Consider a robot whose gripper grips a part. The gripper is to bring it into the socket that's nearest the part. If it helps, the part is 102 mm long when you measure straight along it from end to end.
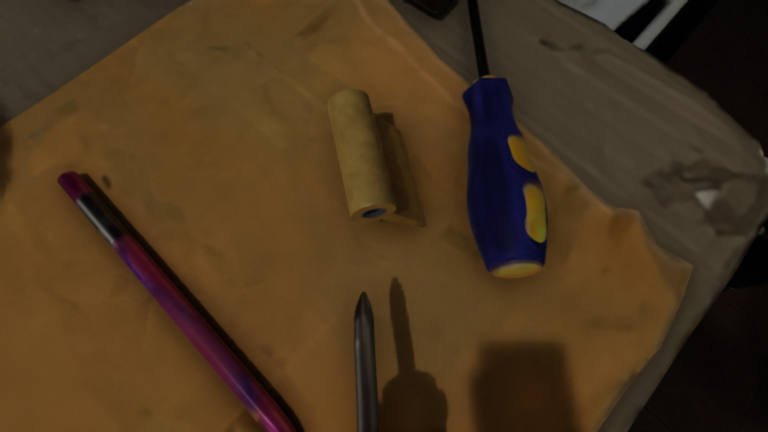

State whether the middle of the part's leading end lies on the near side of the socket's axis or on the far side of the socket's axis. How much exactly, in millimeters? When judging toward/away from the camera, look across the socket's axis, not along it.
Near side, 5.1 mm
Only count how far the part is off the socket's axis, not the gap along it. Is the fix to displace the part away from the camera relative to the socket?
Yes
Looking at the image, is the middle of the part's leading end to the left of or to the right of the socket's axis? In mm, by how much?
Left, 8.5 mm
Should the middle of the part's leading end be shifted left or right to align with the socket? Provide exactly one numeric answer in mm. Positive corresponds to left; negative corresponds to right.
-8.5
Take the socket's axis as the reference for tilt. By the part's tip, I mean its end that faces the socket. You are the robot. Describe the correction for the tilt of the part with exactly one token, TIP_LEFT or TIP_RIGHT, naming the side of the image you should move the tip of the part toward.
TIP_LEFT
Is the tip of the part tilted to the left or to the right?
The tip is tilted to the right.
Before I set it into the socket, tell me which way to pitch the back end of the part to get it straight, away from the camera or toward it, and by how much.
Away from the camera by 11°
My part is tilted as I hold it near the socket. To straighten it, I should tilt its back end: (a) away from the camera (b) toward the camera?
a
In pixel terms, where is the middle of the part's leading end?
(363, 292)
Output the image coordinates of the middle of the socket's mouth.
(373, 213)
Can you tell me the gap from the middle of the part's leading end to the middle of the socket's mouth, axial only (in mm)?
25.9 mm
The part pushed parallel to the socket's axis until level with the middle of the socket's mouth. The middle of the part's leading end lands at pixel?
(347, 213)
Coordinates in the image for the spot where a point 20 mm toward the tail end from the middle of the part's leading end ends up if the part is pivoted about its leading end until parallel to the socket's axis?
(377, 361)
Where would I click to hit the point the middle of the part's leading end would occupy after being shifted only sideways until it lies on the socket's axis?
(391, 288)
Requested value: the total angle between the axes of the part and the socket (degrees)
15°
